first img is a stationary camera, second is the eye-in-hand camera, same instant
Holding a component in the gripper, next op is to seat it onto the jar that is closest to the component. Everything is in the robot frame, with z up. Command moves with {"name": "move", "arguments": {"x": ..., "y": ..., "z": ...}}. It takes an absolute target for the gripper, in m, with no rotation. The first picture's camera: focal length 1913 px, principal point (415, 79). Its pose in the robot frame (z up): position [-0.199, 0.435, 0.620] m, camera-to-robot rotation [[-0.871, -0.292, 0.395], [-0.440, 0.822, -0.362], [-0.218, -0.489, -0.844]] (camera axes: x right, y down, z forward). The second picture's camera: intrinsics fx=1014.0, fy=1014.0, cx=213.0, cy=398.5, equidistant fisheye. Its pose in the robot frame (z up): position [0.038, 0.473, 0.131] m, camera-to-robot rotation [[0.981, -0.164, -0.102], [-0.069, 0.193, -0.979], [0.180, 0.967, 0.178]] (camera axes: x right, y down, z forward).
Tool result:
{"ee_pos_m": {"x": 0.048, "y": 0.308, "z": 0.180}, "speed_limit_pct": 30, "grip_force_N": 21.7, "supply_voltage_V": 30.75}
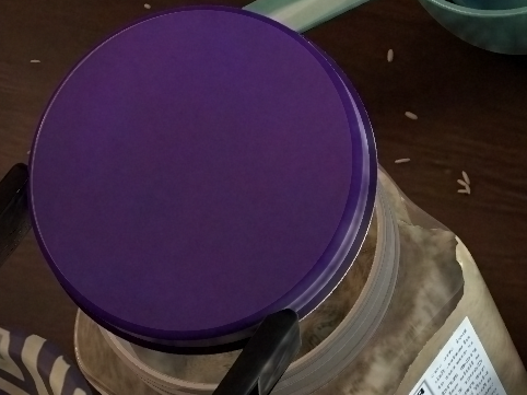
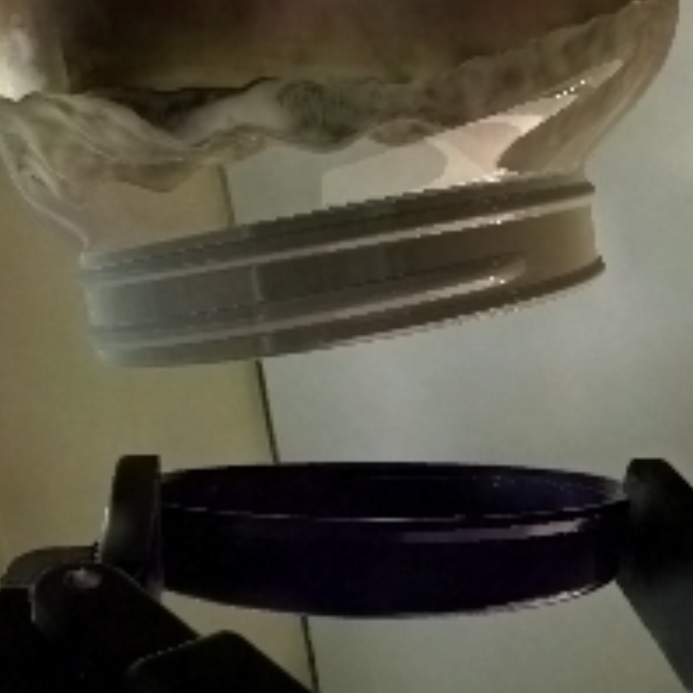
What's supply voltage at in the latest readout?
30.75 V
